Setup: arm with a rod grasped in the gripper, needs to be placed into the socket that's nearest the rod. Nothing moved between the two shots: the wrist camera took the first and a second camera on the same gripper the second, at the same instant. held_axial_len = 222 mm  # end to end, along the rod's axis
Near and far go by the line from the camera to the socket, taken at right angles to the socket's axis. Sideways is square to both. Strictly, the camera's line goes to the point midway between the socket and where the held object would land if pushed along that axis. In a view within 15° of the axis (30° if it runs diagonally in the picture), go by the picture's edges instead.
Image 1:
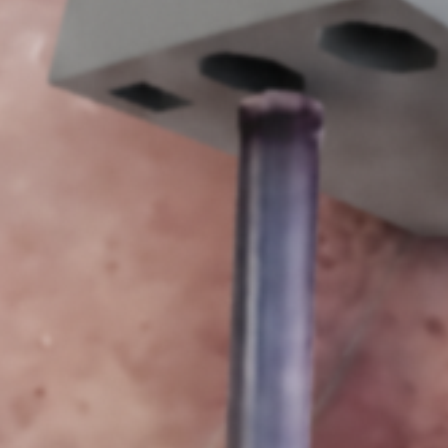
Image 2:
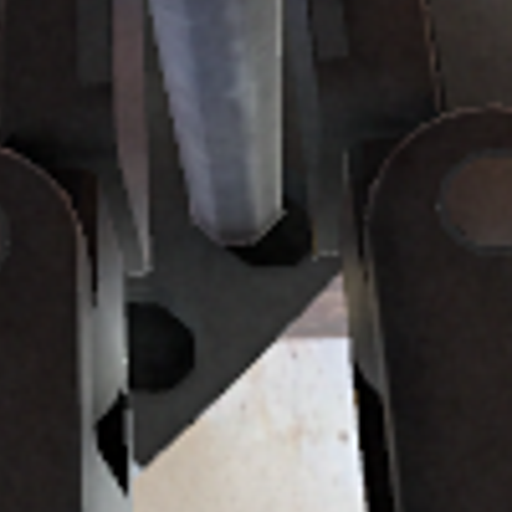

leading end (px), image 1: (281,100)

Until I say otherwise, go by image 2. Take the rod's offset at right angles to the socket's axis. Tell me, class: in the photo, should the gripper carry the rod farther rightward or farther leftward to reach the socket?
It should carry it farther rightward.

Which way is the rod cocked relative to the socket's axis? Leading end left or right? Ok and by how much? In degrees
right, 7 degrees
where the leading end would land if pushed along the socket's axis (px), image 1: (285,82)
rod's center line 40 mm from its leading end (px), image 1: (270,372)
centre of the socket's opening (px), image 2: (269,216)
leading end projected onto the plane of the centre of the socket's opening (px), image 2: (233,210)
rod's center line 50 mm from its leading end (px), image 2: (224,88)
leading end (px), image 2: (235,205)
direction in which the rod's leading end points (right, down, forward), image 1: [0.04, -1.00, -0.02]
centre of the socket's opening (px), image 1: (250,74)
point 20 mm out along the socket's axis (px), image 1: (225,203)

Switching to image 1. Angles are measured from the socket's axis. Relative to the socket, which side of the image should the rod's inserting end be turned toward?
Right

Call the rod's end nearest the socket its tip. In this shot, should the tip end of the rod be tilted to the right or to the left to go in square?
It should be tilted to the right.
